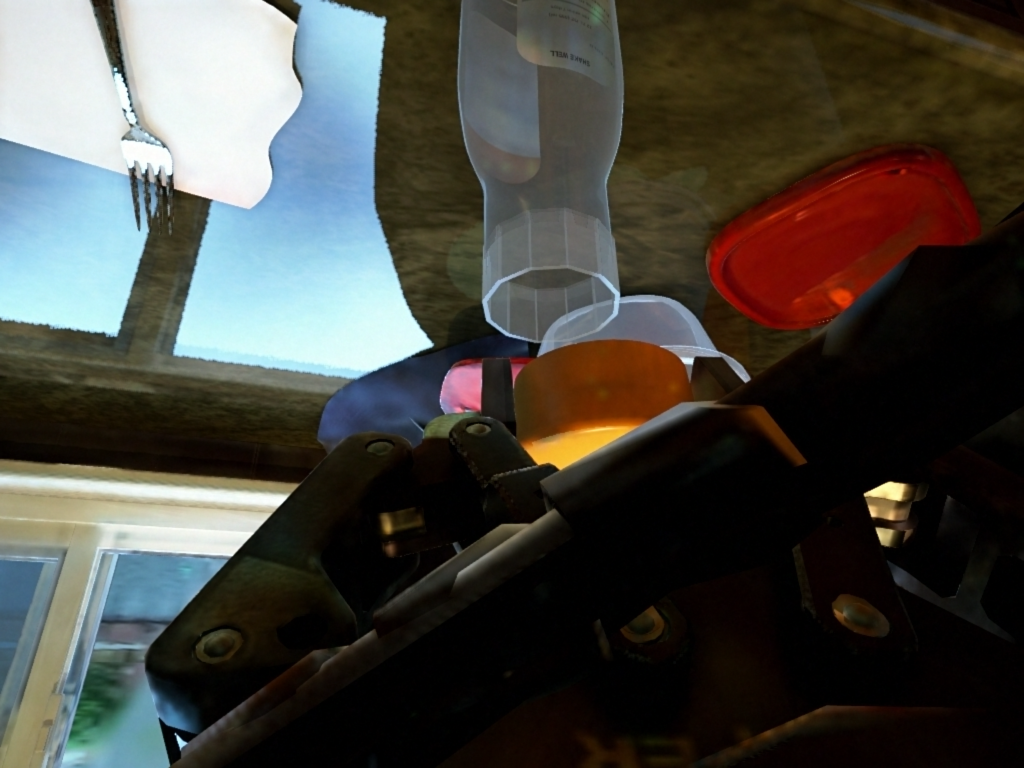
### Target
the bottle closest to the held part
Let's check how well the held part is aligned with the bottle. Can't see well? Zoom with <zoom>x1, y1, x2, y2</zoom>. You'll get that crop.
<zoom>380, 160, 820, 600</zoom>
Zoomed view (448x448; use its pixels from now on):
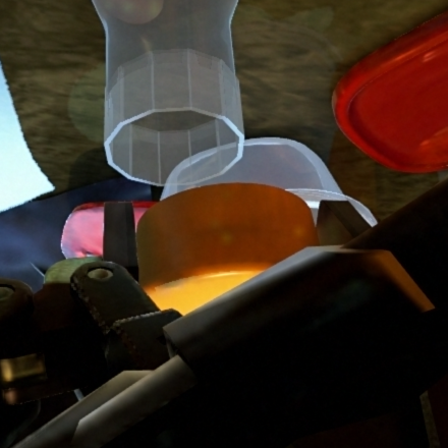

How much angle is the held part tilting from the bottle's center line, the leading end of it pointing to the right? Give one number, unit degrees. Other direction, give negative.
-1

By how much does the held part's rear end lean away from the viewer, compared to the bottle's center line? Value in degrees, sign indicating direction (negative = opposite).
0

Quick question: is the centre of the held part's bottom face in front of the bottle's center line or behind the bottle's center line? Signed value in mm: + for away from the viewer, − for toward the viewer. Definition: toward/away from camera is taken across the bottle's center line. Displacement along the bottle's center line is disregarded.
-6.9

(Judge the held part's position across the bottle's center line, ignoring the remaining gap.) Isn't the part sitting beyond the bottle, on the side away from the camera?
No
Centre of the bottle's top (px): [174, 149]
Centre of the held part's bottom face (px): [223, 226]
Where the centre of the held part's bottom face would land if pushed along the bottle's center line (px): [215, 132]
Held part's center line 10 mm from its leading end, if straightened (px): [226, 262]
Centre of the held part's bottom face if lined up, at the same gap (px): [178, 241]
